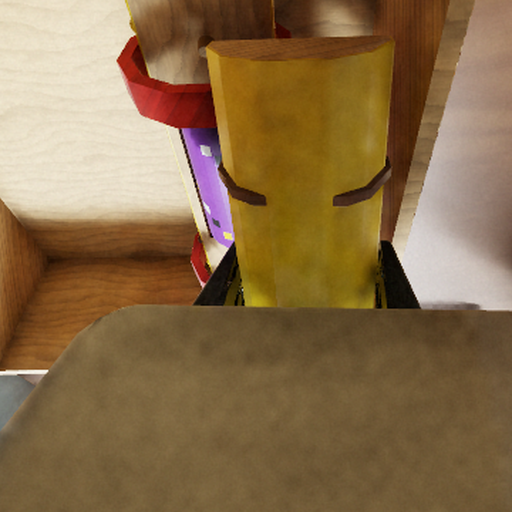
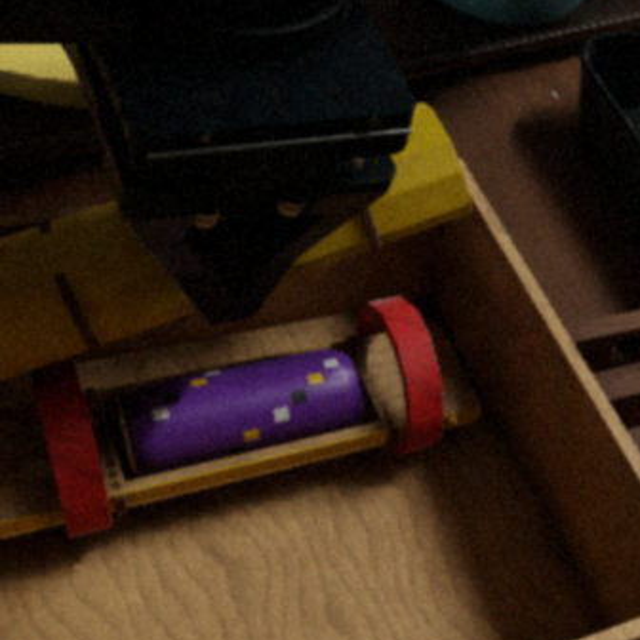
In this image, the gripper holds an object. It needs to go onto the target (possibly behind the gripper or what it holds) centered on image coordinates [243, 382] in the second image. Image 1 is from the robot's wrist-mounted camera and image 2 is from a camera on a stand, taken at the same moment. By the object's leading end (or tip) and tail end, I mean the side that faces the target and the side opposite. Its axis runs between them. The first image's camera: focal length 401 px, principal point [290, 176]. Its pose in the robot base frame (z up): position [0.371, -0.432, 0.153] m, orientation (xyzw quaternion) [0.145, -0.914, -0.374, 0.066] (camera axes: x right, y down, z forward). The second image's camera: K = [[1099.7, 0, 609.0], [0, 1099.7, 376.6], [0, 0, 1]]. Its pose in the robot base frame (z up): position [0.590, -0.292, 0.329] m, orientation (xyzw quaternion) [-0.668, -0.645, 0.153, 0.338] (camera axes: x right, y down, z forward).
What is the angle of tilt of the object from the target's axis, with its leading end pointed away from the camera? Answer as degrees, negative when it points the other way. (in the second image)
+8.4
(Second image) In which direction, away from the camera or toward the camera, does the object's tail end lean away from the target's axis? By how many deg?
toward, 8.4°
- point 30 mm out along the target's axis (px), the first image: [221, 270]
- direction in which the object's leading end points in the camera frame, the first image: [0.08, -0.51, 0.86]
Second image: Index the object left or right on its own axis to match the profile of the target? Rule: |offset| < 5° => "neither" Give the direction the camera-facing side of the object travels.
neither
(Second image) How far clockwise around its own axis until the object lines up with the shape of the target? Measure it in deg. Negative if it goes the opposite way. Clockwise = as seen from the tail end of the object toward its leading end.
+1.2
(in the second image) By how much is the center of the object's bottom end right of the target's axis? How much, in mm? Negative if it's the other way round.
-6.2
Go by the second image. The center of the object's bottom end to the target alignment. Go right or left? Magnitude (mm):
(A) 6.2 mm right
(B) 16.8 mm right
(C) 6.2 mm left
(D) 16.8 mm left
A
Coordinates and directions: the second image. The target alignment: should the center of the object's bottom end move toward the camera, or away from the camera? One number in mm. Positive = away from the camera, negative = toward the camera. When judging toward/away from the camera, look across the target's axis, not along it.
-27.8
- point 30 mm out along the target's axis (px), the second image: [242, 316]
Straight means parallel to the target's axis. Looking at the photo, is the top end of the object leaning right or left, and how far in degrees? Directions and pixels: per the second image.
Left, 12.5°
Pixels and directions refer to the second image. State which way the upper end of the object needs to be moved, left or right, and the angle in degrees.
Right, 12.5 degrees
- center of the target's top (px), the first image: [230, 202]
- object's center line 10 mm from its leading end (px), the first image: [306, 299]
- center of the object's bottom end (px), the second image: [219, 245]
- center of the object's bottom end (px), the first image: [308, 275]
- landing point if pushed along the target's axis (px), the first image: [304, 201]
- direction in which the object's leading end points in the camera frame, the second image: [-0.05, 0.51, 0.86]
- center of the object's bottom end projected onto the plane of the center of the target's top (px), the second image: [221, 317]
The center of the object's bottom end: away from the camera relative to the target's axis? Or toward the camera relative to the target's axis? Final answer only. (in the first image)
toward
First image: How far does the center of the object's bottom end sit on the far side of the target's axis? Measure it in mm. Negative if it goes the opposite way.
-2.1
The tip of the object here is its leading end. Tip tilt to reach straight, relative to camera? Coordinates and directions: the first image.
13.7° toward the camera.
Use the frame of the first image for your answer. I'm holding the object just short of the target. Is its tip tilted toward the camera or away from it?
Away from the camera.
